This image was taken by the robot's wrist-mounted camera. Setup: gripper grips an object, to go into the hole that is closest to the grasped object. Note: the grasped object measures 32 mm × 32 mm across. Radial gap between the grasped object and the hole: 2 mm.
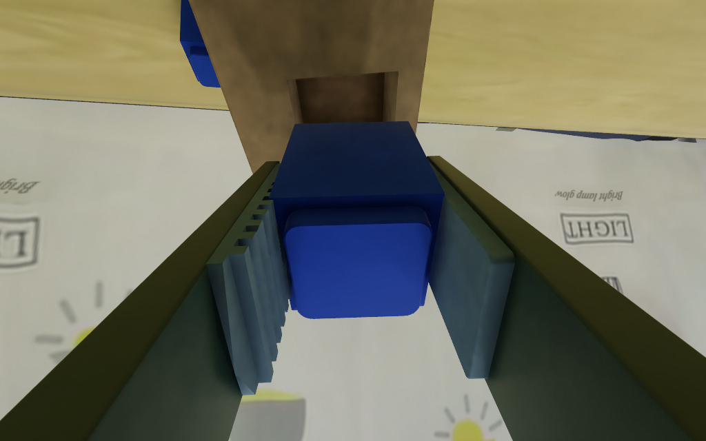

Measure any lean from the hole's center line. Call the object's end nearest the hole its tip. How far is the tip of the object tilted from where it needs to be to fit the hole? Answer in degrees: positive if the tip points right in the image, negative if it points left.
+2°
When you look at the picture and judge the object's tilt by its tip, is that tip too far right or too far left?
The tip is too far right.
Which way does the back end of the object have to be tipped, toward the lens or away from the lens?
Away from the lens
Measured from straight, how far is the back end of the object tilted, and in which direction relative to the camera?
13°, toward the camera
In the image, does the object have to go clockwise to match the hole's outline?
No.
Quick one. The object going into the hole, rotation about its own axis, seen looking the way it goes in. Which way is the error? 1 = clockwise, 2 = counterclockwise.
1
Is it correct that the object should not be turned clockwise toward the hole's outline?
Yes
